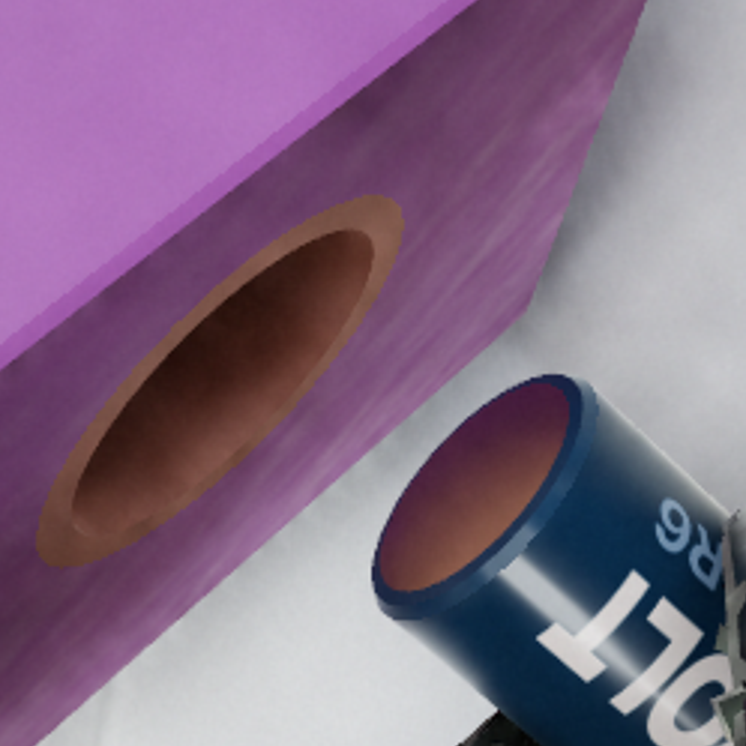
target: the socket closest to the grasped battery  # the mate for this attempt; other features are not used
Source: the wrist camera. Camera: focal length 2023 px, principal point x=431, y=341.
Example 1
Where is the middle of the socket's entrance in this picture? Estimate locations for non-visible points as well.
x=227, y=385

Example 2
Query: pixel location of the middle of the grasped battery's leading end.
x=470, y=483

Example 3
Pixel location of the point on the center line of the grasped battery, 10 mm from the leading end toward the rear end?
x=617, y=613

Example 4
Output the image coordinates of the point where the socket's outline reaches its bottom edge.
x=83, y=534

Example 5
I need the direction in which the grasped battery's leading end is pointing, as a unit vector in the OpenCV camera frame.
[-0.70, -0.63, -0.34]

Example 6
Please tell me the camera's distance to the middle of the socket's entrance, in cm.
9.1 cm

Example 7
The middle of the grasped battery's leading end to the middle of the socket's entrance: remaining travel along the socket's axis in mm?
10.6 mm

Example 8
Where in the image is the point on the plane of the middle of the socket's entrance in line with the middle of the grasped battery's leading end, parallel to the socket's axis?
x=307, y=329

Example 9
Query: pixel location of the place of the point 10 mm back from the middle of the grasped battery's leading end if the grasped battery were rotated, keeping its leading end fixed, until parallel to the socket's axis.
x=633, y=637

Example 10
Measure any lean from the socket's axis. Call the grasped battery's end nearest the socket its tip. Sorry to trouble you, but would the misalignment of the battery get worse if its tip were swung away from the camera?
No

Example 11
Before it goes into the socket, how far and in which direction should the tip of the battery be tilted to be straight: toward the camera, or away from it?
33° away from the camera

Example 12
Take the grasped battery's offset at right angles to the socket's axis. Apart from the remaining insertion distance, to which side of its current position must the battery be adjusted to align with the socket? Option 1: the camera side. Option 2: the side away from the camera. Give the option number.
1
